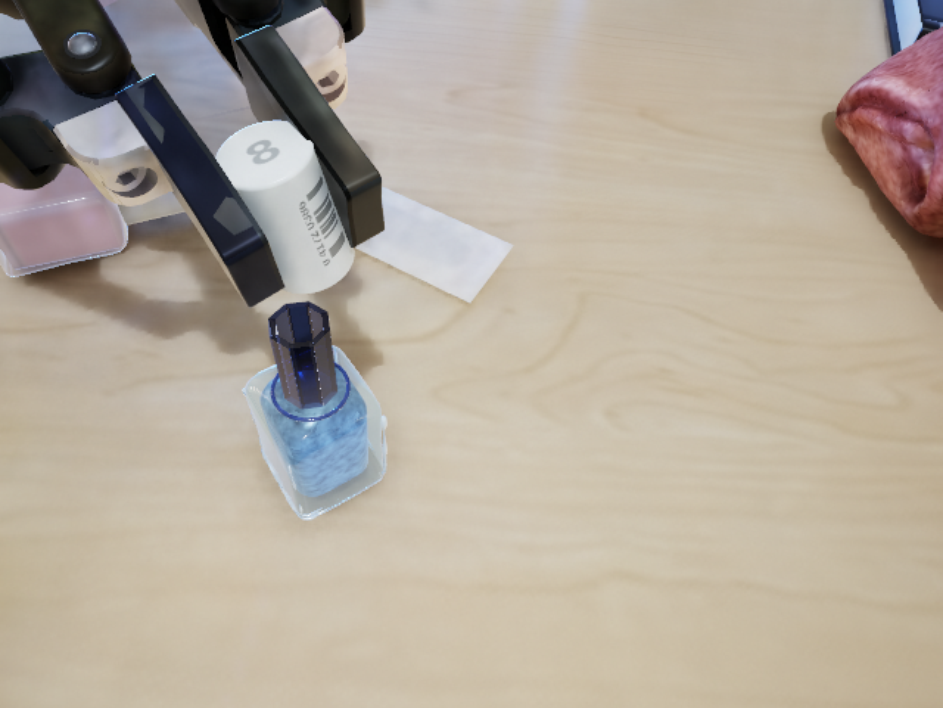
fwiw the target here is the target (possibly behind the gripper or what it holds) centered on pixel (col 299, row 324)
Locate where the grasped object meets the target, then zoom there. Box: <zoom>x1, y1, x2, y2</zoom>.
<zoom>170, 80, 490, 400</zoom>
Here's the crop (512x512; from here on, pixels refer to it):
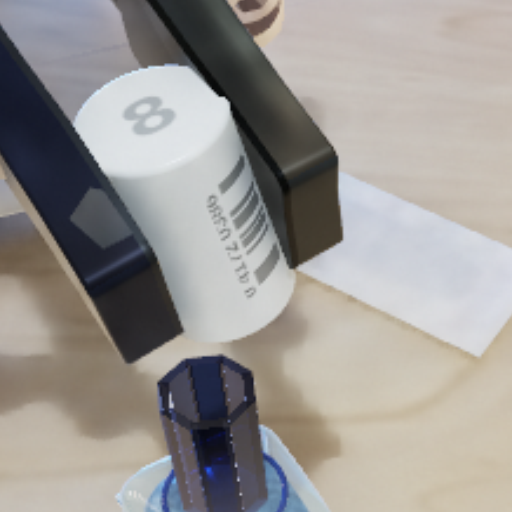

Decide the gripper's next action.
Tilt the grasped object's tail end 12° right, pivoting on its bottom. Move the grasped object 5 mm left and 4 mm closer to the camera. Then push it straight on.

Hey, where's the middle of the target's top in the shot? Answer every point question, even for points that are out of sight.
(207, 391)

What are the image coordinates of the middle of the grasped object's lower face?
(226, 288)

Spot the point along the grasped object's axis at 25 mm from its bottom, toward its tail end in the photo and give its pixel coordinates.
(156, 134)

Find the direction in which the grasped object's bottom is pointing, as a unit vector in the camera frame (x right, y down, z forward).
[0.10, 0.54, 0.84]

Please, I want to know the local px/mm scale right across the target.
7.6

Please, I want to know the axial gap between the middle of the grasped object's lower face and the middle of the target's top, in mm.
15 mm

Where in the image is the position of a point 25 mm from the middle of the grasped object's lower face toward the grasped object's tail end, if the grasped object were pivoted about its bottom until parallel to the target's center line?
(203, 122)

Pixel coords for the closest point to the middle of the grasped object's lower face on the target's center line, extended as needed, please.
(193, 313)

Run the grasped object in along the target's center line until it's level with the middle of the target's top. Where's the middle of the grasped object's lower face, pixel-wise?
(237, 366)
